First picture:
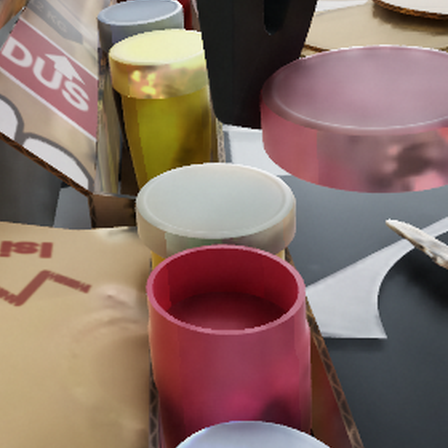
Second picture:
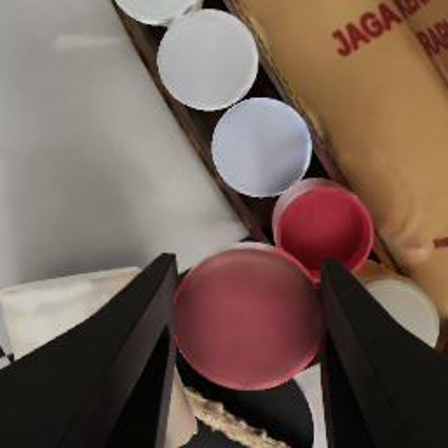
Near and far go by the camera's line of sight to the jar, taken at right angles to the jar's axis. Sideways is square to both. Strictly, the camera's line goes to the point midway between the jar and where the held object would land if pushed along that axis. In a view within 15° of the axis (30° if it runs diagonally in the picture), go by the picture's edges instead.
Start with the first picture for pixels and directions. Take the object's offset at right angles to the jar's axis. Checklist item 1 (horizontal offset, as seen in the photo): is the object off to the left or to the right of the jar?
Right
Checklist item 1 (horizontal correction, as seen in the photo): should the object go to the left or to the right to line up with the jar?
Left
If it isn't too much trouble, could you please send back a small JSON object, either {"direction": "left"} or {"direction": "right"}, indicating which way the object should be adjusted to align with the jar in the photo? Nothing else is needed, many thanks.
{"direction": "left"}
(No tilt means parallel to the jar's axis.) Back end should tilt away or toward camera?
away
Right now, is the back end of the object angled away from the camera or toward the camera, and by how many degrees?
Toward the camera, 2.3 degrees
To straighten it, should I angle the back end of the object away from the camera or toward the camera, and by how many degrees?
Away from the camera, 2.3 degrees
